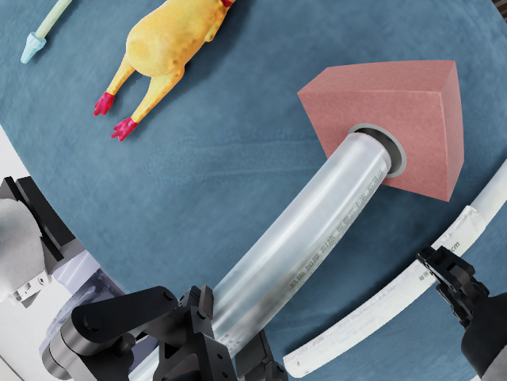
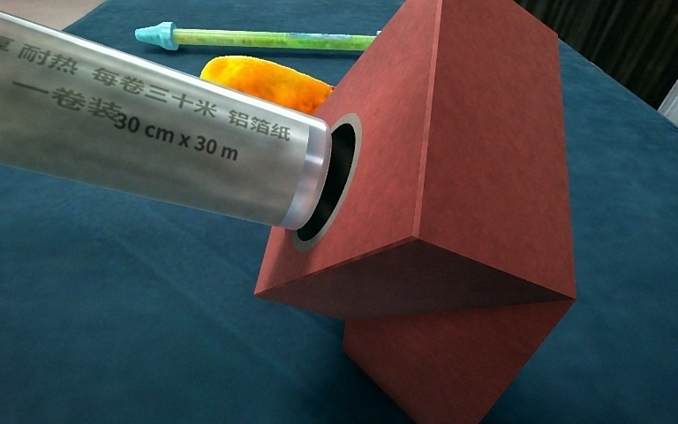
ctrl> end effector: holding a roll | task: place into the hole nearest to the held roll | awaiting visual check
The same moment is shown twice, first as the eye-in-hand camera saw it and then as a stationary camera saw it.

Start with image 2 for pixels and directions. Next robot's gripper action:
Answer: Swing the roll's tail end 6.2 degrees toward the top of the picture, pivoting on its leading end. Shift the roll 4 mm nearer to the camera. Then slide it straight in.
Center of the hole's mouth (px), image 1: [375, 151]
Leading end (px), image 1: [369, 151]
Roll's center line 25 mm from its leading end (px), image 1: [350, 176]
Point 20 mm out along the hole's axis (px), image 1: [362, 170]
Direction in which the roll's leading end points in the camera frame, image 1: [0.67, -0.72, 0.17]
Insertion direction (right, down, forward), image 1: [0.67, -0.69, 0.28]
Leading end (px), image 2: [312, 176]
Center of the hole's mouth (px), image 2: [322, 181]
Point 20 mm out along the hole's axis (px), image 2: [267, 158]
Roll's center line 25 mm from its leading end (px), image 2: [239, 156]
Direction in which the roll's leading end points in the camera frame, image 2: [0.91, 0.23, 0.34]
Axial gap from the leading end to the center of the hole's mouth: 3 mm
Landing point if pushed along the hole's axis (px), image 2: [319, 180]
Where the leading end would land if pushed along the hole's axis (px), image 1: [371, 149]
